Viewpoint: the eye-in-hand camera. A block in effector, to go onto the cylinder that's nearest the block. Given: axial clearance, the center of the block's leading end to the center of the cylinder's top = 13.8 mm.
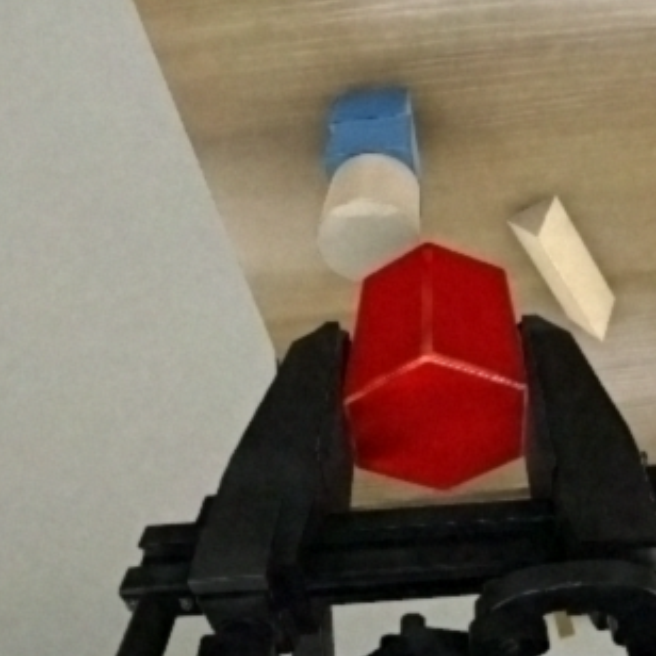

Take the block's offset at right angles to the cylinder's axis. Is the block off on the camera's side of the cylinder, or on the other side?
the other side
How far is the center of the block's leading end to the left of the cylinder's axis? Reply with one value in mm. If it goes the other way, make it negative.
-20.2
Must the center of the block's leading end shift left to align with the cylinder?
Yes
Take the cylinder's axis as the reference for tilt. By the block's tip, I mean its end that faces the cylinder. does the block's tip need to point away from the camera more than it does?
no
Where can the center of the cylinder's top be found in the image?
(367, 243)
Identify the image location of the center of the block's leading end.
(435, 304)
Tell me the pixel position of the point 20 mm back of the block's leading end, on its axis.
(436, 359)
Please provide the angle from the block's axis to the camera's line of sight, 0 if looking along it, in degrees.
40
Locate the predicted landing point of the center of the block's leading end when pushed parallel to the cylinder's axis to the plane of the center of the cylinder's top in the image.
(435, 272)
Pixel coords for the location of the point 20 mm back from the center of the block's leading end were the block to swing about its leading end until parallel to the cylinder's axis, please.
(436, 361)
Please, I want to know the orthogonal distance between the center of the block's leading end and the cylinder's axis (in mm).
22.2
